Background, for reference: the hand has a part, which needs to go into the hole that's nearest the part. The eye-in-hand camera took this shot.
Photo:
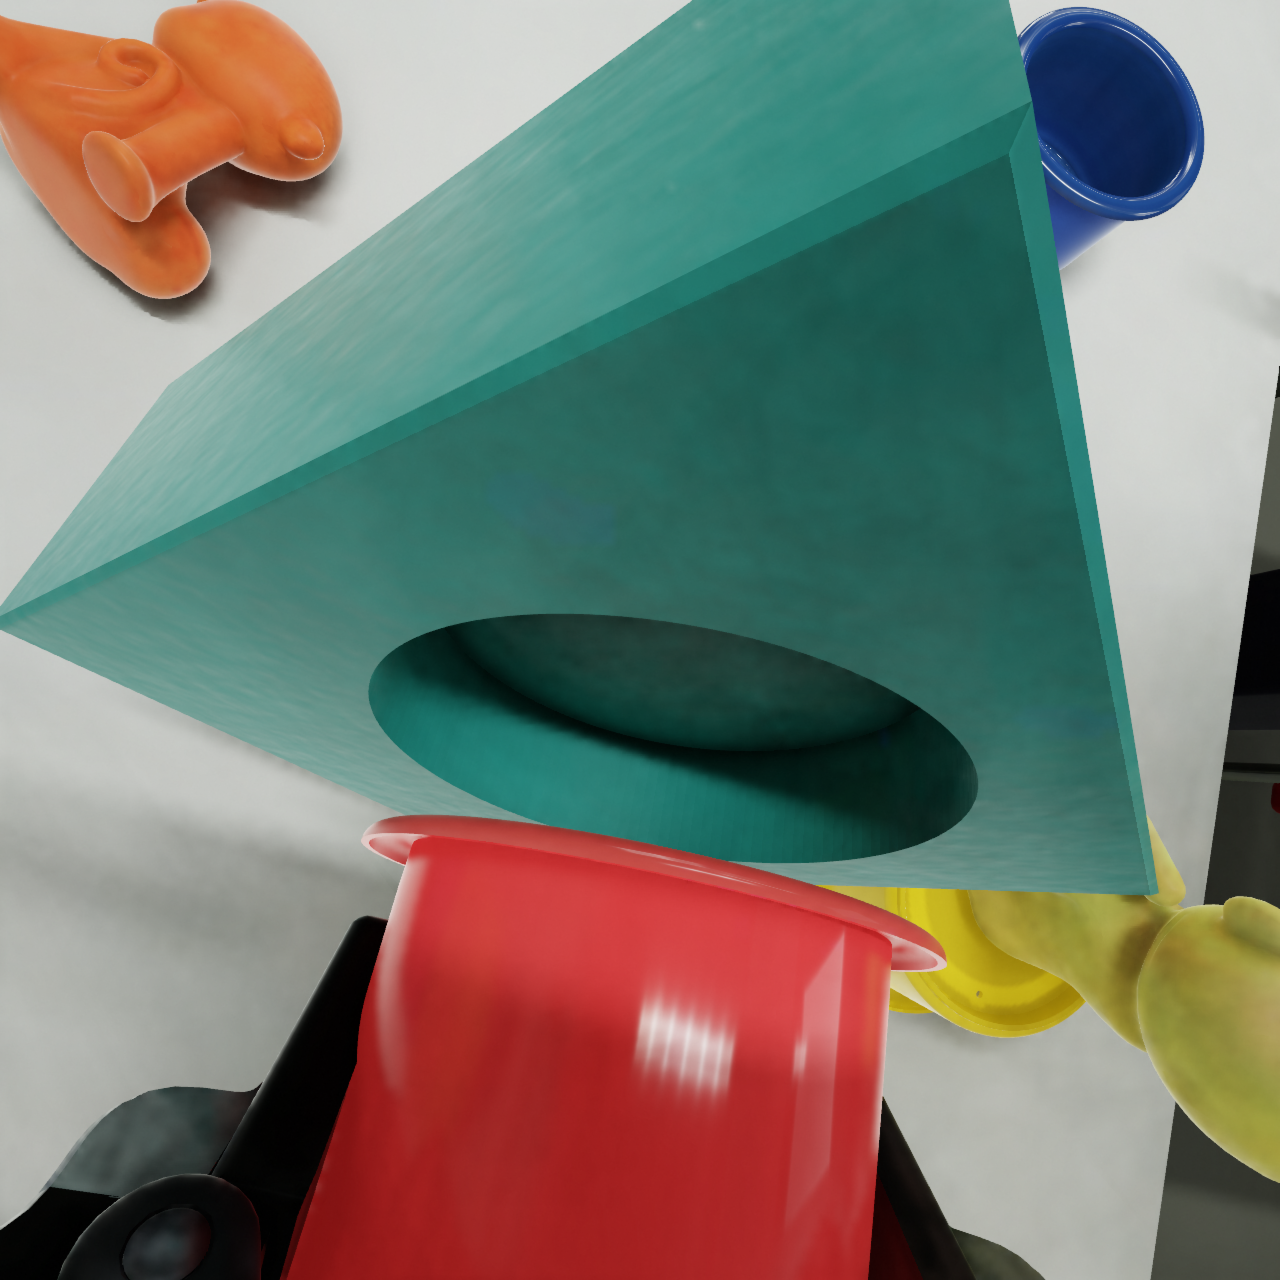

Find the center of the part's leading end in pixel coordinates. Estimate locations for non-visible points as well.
(647, 888)
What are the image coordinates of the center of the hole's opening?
(659, 776)
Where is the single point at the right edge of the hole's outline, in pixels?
(951, 828)
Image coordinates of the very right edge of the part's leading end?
(923, 948)
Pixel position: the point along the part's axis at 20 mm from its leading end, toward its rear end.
(613, 1066)
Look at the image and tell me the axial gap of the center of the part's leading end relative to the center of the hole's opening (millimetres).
12.5
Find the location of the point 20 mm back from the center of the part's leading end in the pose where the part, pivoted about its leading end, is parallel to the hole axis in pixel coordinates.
(618, 1068)
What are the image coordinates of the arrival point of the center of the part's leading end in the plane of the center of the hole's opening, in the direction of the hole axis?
(662, 795)
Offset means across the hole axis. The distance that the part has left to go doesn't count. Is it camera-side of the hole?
No.
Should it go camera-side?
Yes.
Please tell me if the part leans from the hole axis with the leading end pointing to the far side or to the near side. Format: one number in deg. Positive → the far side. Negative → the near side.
-5
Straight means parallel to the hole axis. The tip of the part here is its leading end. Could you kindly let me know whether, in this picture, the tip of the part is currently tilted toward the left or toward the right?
The tip is tilted toward the right.
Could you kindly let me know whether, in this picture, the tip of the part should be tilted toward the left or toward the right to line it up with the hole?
The tip should be tilted toward the left.
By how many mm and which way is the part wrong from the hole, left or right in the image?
0.9 mm right
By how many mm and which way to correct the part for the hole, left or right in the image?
0.9 mm left
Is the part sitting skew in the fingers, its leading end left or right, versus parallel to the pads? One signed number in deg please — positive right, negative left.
0
